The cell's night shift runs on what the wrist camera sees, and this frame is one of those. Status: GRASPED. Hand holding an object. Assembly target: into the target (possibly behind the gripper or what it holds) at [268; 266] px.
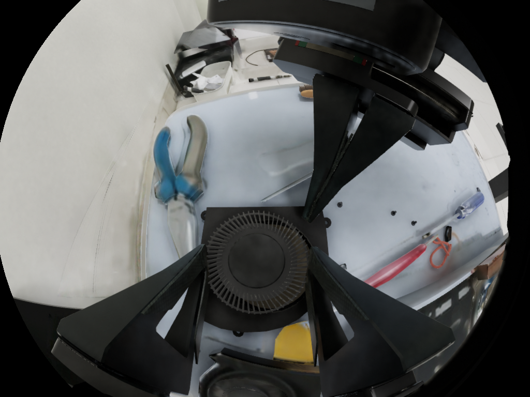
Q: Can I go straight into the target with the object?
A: Not yet. Swing the object's back end 7° left and 7° down in the image, pivoting on its leading end. Move the object 5 mm right and 2 mm down in the image. Then push it straight in.
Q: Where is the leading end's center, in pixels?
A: (256, 261)
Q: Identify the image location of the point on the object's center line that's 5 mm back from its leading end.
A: (256, 260)
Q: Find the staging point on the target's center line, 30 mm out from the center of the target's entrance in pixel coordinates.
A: (262, 265)
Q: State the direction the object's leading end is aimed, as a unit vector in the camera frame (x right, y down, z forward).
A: [-0.02, 0.47, 0.88]
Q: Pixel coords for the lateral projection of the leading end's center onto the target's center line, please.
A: (265, 265)
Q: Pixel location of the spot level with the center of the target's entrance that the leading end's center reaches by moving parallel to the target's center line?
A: (260, 262)
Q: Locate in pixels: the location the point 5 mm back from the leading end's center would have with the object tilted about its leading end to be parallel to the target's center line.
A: (255, 261)
